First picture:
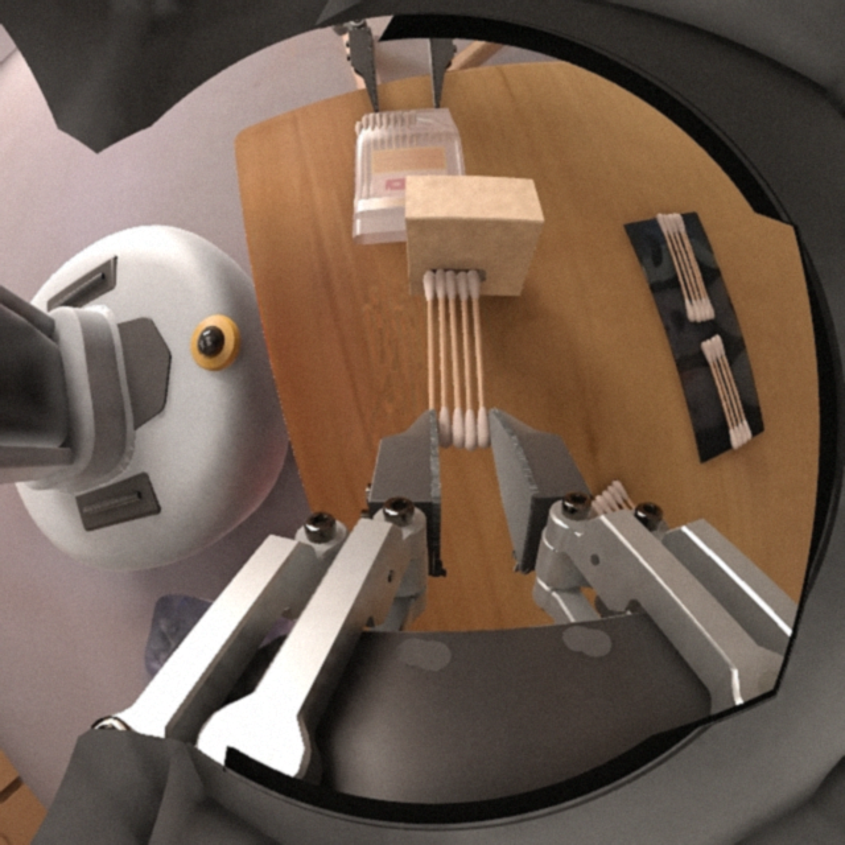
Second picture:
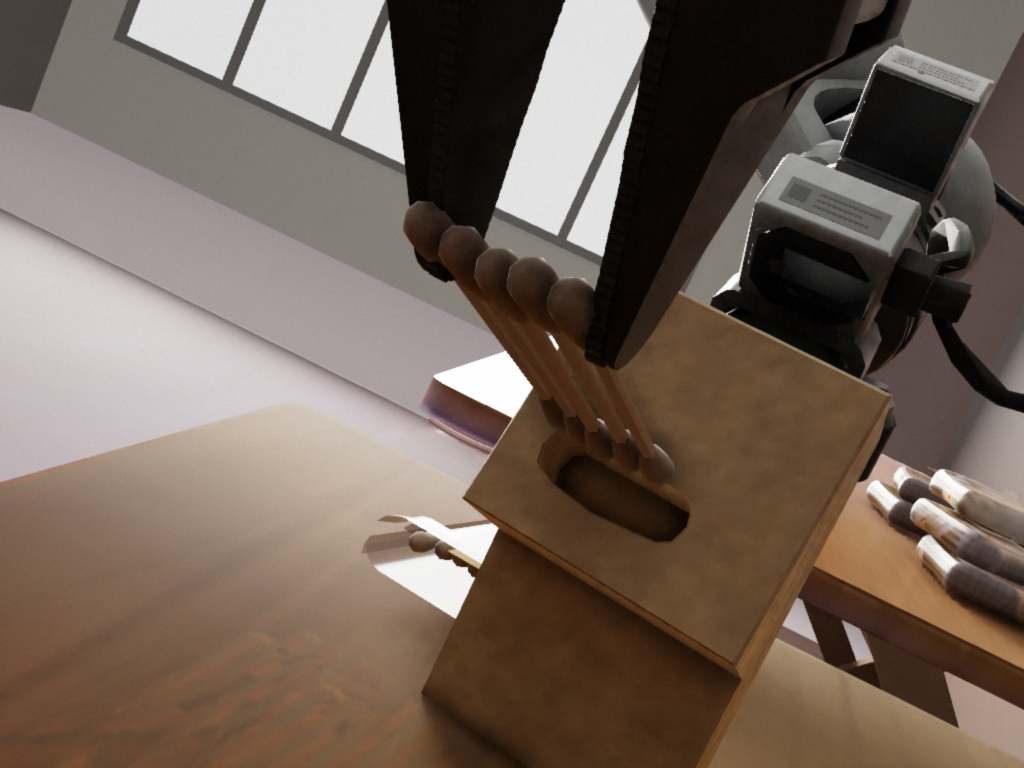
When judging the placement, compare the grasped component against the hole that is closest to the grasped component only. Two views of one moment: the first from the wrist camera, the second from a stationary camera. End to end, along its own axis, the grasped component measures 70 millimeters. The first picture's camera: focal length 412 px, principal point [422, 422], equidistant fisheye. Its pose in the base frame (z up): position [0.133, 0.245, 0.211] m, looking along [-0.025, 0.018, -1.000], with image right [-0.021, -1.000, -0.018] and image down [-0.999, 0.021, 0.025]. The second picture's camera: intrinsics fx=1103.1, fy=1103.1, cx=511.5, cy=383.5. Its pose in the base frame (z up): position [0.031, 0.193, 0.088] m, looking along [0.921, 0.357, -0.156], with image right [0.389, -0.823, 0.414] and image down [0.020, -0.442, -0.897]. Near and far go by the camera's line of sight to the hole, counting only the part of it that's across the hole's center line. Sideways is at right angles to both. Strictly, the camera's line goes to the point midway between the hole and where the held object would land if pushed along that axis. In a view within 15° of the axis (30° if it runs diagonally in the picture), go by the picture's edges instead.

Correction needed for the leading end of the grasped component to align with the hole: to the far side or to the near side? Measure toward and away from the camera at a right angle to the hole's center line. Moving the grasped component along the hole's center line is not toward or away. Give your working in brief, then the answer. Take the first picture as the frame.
The first picture: leading end at [451, 270], hole at [457, 276]
The second picture: leading end at [612, 450], hole at [610, 487]
Let g be the gap along the axis, d the offset away from the first picture's camera, and s the offset to the right in the first picture
s ≈ -1.9 mm
In the first picture it looks -2.4 mm out along the axis: 0.79 g + 0.62 d = -2.4
In the second picture it looks 3.2 mm across the axis (right is positive): -0.84 d + 0.55 s = 3.2
Solving: g = 0.9 mm, d = -5.1 mm
Answer: far side
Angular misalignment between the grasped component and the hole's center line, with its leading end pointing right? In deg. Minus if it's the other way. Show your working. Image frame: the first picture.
Leading end at [451, 270]
50 mm back along its center line: [457, 392]
If it were straight, that would be at [458, 391]
The difference has a component of 1.5 px left
At about 3.05 px/mm, that's 1.5 / 3.05 = 0.5 mm
Its tail end leans asin(0.5 / 50) = 1° that way, so its leading end points right
Answer: 1
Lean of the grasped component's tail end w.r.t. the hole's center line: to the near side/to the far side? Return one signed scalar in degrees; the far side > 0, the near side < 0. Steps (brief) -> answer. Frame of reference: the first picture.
Leading end at [451, 270]
50 mm back along its center line: [457, 392]
If it were straight, that would be at [458, 391]
The difference has a component of 0.9 px to the far side
At about 1.16 px/mm, that's 0.9 / 1.16 = 0.8 mm
Its tail end leans asin(0.8 / 50) = 1° that way, so its leading end points to the near side
Answer: 1
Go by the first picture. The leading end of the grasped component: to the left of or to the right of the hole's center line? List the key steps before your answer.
Leading end at [451, 270], hole at [457, 276]
Gap along the axis ≈ 1.0 mm
Pushed straight in, it lands at [451, 268]
Its miss has a component of 4.9 px left
Scale that way ≈ 2.58 px/mm
Offset = 4.9 / 2.58 = 1.9 mm
Answer: left
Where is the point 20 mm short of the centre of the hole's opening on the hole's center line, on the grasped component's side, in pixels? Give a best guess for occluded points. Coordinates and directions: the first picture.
[460, 318]
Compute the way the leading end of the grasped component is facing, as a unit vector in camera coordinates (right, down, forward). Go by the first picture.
[-0.01, -0.96, 0.30]
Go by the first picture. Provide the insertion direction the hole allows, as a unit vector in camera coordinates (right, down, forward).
[-0.01, -0.95, 0.31]
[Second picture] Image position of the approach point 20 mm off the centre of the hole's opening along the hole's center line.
[588, 452]
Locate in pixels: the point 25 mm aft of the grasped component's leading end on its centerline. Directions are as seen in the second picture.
[581, 400]
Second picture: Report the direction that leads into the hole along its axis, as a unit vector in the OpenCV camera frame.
[0.23, 0.32, 0.92]
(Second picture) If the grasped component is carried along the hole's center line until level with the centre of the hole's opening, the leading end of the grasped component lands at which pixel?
[613, 452]
